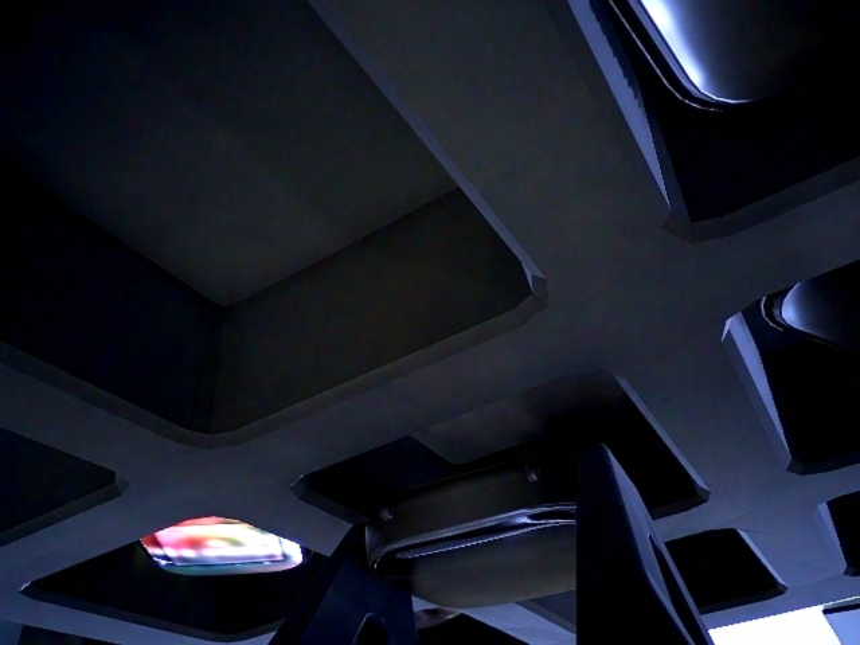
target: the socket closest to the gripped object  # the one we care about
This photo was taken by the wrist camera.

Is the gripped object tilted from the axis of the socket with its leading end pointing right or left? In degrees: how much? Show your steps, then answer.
Leading end at (501, 505)
10 mm back along its center line: (511, 560)
If it were straight, that would be at (509, 559)
The difference has a component of 1.7 px right
At about 5.69 px/mm, that's 1.7 / 5.69 = 0.3 mm
Its tail end leans asin(0.3 / 10) = 2° that way, so its leading end points left
So: left, 2 degrees
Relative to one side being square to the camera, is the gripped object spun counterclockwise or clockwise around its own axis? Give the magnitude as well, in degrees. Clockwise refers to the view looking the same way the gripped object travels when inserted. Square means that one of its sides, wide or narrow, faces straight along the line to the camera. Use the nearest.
counterclockwise, 14 degrees
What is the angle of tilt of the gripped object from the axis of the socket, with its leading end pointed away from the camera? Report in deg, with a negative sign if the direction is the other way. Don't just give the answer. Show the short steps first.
Leading end at (501, 505)
10 mm back along its center line: (511, 560)
If it were straight, that would be at (509, 559)
The difference has a component of 1.4 px away from the camera
At about 1.93 px/mm, that's 1.4 / 1.93 = 0.7 mm
Its tail end leans asin(0.7 / 10) = 4° that way, so its leading end points toward the camera
So: -4
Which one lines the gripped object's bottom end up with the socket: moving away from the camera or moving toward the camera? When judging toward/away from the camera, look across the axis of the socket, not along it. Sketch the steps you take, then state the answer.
Leading end at (501, 505), socket at (516, 495)
Gap along the axis ≈ 3.2 mm
Pushed straight in, it lands at (498, 489)
Its miss has a component of 8.1 px toward the camera
Scale that way ≈ 2.2 px/mm
Offset = 8.1 / 2.2 = 3.7 mm
So: away
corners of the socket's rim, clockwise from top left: (277, 486), (608, 360), (718, 502), (460, 575)
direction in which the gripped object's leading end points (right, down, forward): [-0.12, -0.82, 0.56]
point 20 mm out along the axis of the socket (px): (533, 603)
